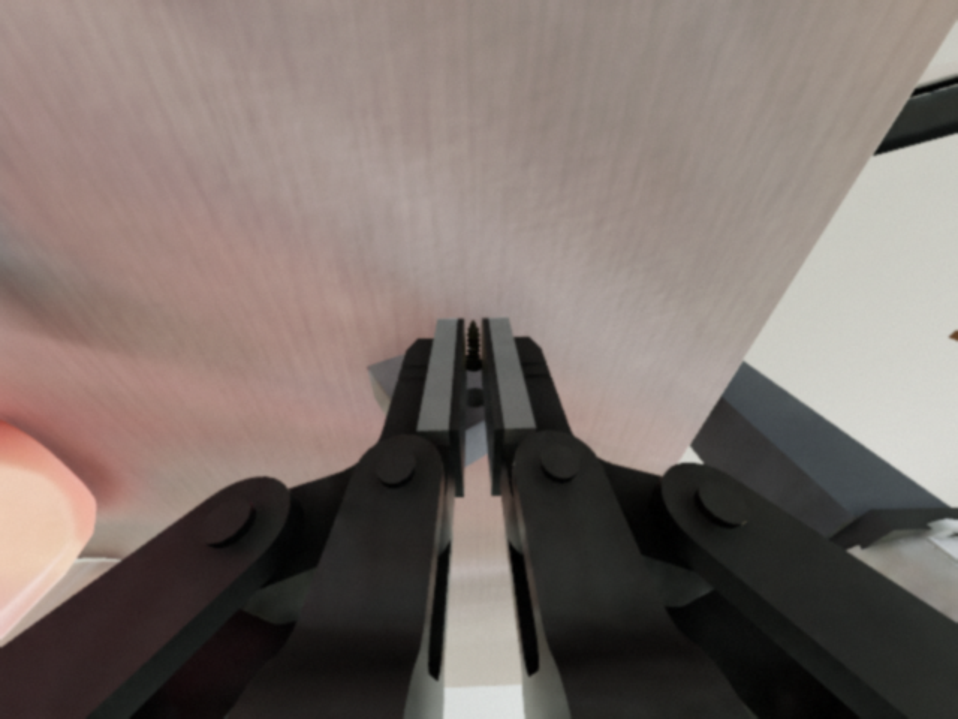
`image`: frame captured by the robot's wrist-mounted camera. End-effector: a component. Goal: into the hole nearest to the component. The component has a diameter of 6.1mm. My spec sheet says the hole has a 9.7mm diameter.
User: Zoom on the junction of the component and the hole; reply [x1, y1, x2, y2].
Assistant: [360, 280, 560, 480]
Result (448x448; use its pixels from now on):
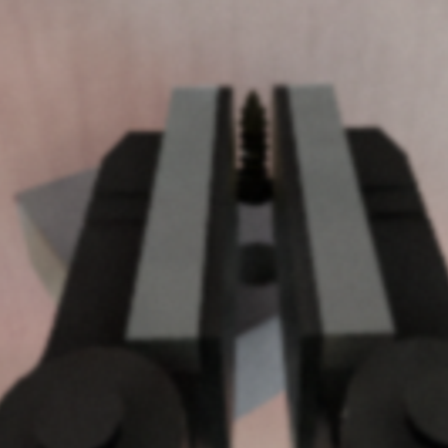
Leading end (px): [254, 197]
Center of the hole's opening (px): [256, 263]
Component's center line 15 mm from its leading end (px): [252, 87]
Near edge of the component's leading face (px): [254, 210]
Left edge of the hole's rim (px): [223, 263]
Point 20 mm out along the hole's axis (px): [256, 147]
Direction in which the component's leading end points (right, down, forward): [0.01, 0.86, 0.51]
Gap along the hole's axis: 1.59 cm
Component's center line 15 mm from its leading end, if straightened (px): [254, 90]
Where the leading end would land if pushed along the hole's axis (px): [255, 289]
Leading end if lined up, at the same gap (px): [256, 173]
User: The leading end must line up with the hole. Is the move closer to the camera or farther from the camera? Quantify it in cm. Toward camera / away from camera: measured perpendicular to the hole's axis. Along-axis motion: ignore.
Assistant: Farther, 0.54 cm
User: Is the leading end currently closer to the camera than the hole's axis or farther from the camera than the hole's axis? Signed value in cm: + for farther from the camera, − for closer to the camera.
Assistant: -0.54
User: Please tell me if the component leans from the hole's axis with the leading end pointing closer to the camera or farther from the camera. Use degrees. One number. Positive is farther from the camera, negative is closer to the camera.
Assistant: -3
